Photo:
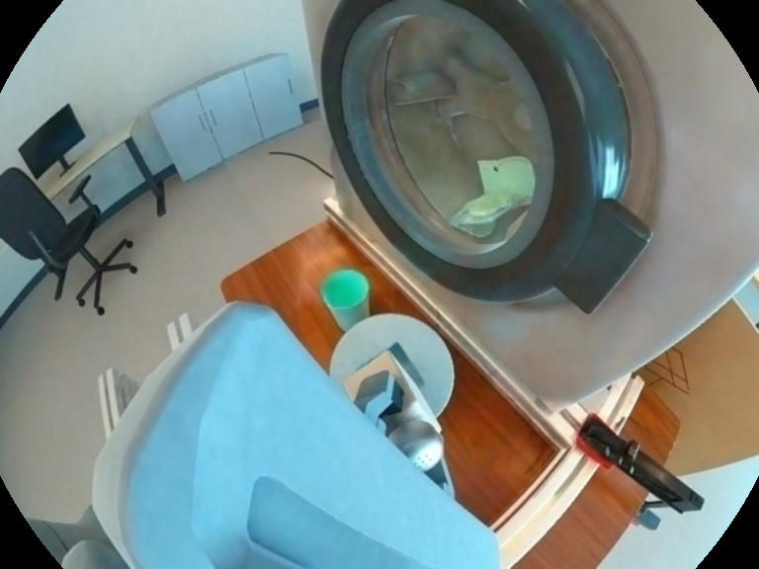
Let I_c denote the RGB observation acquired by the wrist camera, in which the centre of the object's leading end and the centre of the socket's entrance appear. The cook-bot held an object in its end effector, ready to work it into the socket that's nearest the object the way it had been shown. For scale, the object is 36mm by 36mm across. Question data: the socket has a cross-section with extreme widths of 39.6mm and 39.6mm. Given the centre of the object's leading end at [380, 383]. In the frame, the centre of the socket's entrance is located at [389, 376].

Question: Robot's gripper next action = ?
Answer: Swing the object's rear end 24° left and 18° toward the top of the picture, pivoting on its leading end. Twist it 2° clockwise, as seen from its rear end. Move the object 1.7 mm right. Then guide it straight in.

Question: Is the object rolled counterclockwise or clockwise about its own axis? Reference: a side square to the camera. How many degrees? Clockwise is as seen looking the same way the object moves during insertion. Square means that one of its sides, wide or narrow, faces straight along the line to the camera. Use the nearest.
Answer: Counterclockwise, 11°

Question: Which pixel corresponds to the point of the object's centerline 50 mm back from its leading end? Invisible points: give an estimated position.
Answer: [403, 427]

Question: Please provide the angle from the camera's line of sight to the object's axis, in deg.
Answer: 32°

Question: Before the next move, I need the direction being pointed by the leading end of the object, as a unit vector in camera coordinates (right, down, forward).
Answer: [-0.23, -0.16, 0.96]

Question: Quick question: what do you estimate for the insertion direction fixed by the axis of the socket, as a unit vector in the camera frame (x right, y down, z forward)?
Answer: [0.18, 0.16, 0.97]

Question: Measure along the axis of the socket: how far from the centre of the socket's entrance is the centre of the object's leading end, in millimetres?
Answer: Hard to tell when looking along the axis: roughly 16 to 39 mm. A side view would help.

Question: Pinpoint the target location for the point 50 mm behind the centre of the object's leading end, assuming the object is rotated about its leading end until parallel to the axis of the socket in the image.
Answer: [362, 400]

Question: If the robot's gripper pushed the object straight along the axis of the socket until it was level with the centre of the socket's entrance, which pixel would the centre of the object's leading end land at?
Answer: [387, 377]

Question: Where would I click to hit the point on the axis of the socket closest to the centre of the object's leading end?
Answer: [383, 382]
